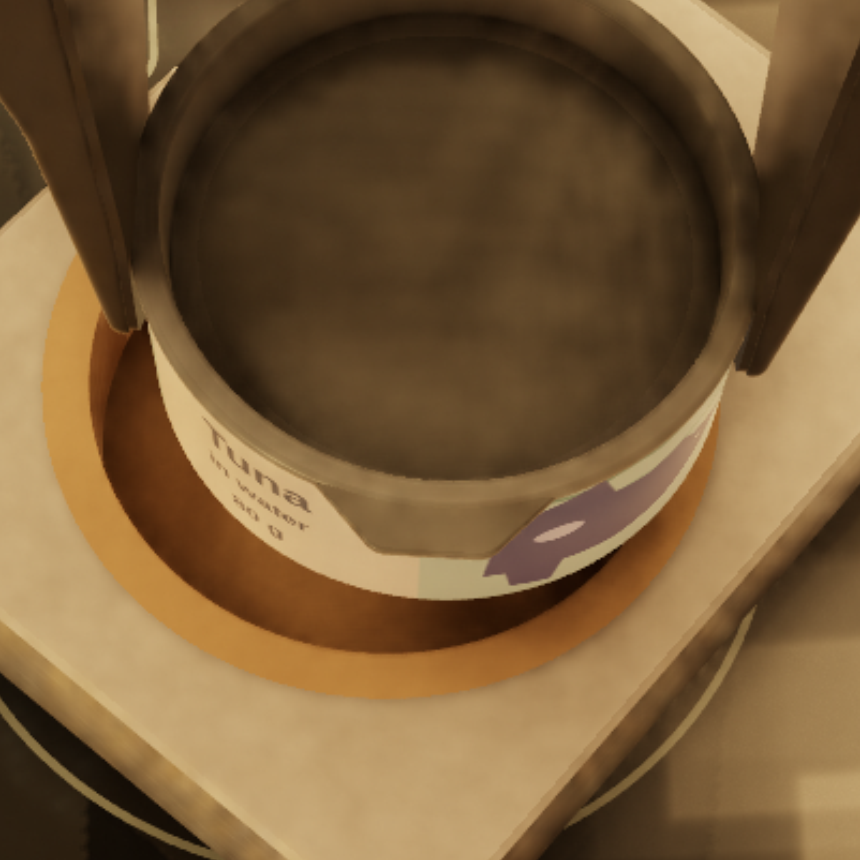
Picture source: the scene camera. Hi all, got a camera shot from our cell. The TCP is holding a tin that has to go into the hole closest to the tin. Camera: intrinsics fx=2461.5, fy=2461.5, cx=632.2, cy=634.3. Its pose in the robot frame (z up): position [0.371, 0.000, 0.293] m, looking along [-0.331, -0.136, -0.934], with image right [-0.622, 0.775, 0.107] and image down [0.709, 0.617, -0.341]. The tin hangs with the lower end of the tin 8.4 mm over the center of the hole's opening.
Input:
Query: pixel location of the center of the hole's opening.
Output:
(386, 378)
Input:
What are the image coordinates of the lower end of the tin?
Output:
(442, 333)
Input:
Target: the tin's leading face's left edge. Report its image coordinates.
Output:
(155, 315)
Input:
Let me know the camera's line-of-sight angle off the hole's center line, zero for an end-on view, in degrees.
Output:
26
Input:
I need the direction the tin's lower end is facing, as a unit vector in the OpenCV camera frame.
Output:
[-0.10, 0.32, 0.94]
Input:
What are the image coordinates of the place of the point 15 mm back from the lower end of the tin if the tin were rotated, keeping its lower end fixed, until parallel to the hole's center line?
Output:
(447, 270)
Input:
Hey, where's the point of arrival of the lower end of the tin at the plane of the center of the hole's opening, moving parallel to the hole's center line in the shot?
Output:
(440, 366)
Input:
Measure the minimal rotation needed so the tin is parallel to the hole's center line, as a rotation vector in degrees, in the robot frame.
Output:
[0, -1, 0]
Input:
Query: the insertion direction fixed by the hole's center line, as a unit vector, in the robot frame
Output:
[0.00, 0.00, -1.00]
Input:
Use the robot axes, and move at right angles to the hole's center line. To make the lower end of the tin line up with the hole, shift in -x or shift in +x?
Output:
+x
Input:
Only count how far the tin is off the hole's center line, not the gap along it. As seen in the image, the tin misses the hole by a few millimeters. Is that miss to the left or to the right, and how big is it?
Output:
To the right, 6.2 mm
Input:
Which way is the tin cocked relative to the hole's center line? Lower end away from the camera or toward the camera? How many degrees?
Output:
1° away
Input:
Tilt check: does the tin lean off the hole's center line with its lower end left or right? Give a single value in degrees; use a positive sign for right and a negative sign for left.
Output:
0
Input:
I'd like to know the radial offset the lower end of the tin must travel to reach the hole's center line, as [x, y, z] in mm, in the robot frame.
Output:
[5.4, -3.7, 0.0]
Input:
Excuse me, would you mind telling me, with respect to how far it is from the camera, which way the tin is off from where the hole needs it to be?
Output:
Too far from the camera
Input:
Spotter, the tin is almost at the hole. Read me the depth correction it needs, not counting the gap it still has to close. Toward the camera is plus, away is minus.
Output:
+2.1 mm
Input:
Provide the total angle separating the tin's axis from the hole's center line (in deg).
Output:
1
